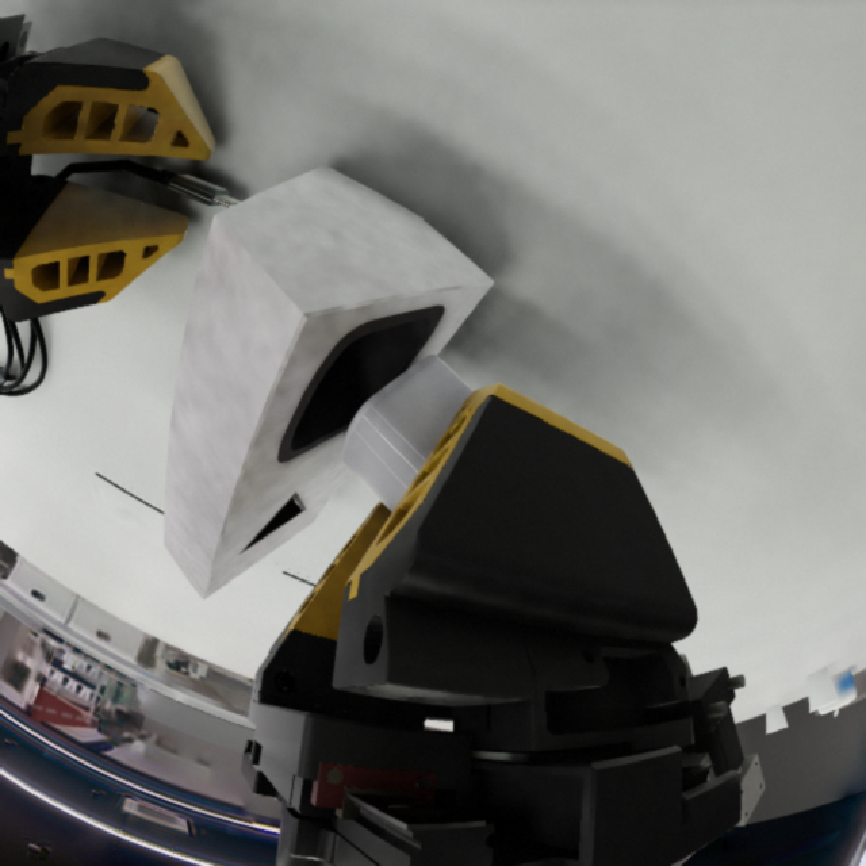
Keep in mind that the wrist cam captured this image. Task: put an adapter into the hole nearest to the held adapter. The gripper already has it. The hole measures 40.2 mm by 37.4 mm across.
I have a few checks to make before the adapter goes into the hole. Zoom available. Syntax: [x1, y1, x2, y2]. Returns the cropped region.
[250, 250, 500, 500]
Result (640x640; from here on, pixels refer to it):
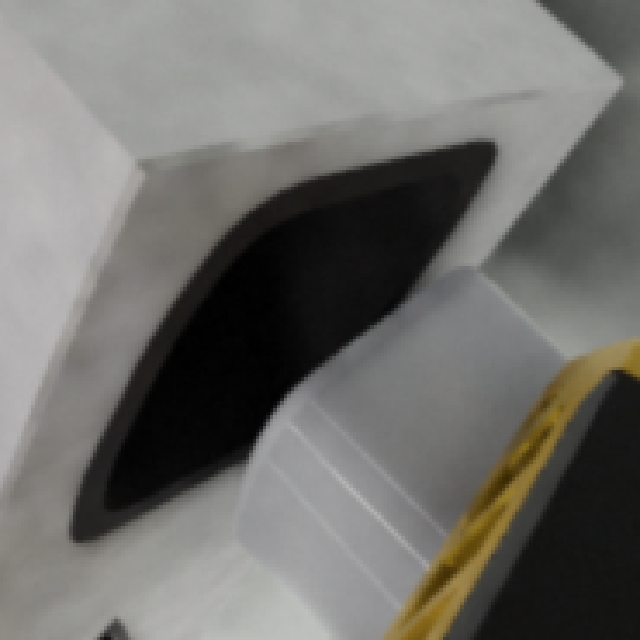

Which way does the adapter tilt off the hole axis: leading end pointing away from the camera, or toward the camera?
Toward

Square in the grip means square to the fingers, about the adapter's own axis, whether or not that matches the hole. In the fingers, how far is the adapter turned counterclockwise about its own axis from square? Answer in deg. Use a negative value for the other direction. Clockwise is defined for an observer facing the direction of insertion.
+15

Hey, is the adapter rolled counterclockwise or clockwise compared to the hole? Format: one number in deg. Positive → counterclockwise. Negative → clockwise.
+20

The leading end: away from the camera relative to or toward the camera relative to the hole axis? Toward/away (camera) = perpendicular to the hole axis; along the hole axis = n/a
Away

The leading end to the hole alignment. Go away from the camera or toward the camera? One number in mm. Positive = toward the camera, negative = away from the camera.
+16.3

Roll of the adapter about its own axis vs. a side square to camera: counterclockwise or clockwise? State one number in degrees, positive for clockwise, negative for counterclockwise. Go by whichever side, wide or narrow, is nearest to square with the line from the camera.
+29

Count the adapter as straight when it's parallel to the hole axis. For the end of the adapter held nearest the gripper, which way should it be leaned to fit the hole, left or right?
left
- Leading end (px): [339, 399]
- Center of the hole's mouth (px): [282, 343]
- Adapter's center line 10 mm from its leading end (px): [403, 463]
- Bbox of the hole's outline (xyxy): [104, 174, 460, 511]
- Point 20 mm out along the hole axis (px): [421, 495]
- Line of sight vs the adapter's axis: 78 degrees
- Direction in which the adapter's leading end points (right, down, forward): [-0.70, -0.71, 0.08]
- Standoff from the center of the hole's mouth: 4.0 mm
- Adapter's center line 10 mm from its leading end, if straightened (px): [400, 465]
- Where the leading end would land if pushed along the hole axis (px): [316, 374]
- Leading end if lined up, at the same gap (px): [309, 372]
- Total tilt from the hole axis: 3 degrees
